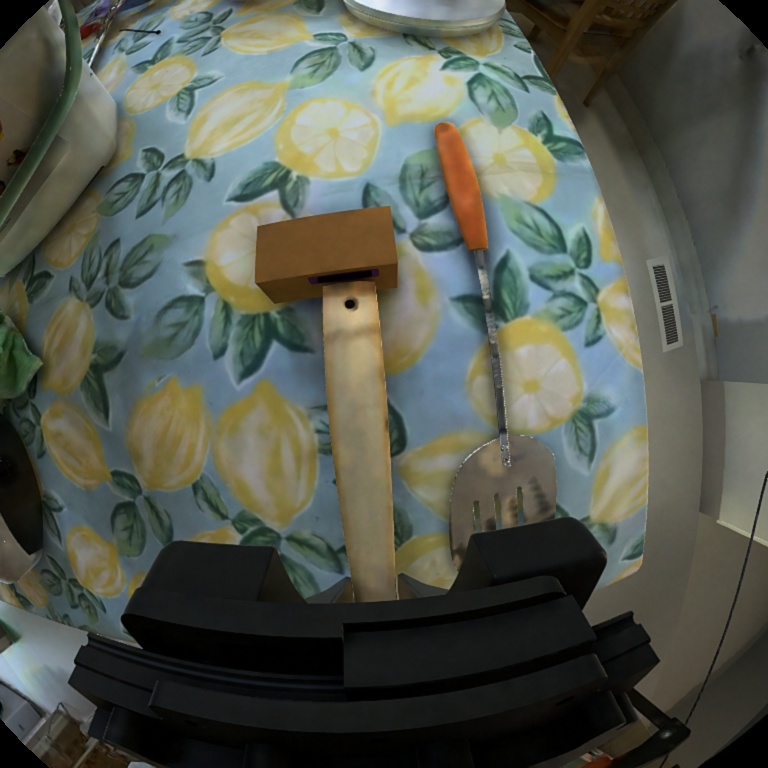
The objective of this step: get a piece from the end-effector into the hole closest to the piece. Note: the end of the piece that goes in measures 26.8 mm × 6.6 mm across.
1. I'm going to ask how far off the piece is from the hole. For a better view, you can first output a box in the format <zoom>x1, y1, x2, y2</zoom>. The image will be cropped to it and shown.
<zoom>260, 220, 490, 450</zoom>
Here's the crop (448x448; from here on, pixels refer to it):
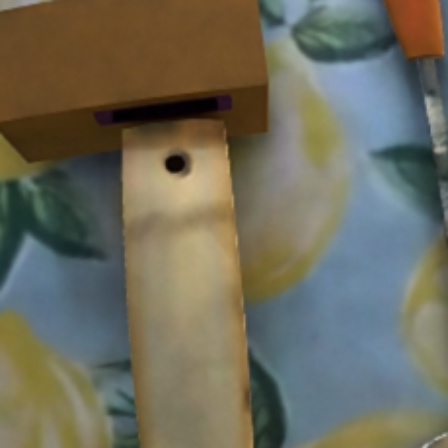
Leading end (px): (170, 124)
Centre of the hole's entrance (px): (163, 110)
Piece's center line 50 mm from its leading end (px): (186, 313)
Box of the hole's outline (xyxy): [107, 97, 218, 122]
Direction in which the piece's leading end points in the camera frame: [-0.10, -0.97, 0.22]
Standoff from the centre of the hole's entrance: 1.3 mm
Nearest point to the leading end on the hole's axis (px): (163, 115)
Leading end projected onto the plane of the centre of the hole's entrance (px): (170, 120)

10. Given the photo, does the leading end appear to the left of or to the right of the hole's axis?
Right

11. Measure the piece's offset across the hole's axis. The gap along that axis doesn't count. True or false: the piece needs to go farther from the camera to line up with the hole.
False

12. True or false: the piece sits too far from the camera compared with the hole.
True

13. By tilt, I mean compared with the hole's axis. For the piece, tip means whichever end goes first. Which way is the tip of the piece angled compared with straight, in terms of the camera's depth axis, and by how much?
Away from the camera, 4°
